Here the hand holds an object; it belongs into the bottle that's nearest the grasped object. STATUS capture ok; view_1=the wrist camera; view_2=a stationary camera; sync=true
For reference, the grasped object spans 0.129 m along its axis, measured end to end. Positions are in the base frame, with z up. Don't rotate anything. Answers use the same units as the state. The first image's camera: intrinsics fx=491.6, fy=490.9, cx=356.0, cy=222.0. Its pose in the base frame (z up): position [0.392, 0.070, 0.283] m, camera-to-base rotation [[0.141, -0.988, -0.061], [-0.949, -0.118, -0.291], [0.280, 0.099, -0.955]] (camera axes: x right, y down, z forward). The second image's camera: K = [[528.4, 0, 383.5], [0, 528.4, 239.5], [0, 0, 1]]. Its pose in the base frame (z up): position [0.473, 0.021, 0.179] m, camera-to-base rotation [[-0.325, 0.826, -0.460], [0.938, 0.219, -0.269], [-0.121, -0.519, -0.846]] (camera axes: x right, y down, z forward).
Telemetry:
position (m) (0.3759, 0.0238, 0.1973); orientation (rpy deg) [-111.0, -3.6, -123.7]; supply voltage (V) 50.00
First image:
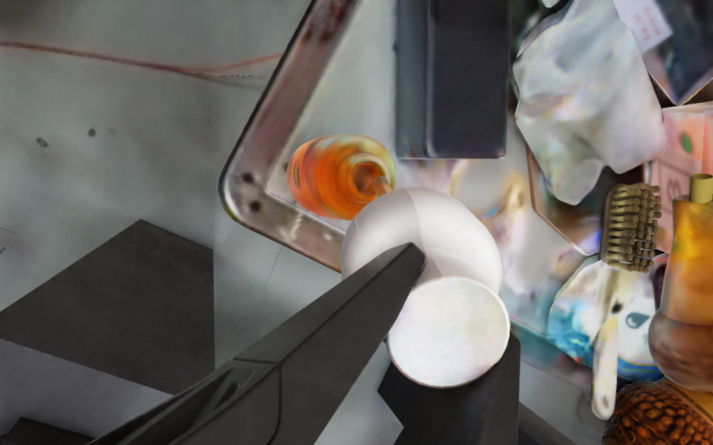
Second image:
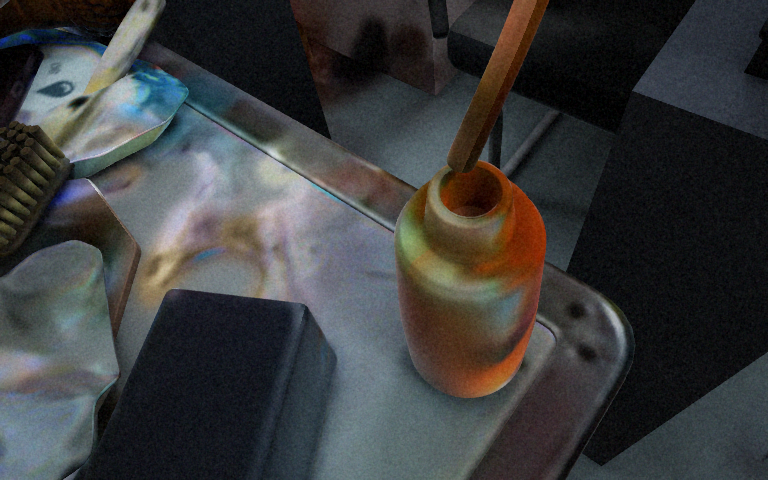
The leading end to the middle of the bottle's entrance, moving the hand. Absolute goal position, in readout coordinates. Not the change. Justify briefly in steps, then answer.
Now at (0.3759, 0.0238, 0.1973)
Move by (0.0016, 0.0029, -0.0070)
x: 0.3759 + 0.0016 = 0.3775
y: 0.0238 + 0.0029 = 0.0267
z: 0.1973 - 0.0070 = 0.1903
Answer: (0.3775, 0.0267, 0.1903)

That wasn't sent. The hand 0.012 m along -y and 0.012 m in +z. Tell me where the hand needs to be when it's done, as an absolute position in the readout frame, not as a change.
(0.3759, 0.0118, 0.2093)
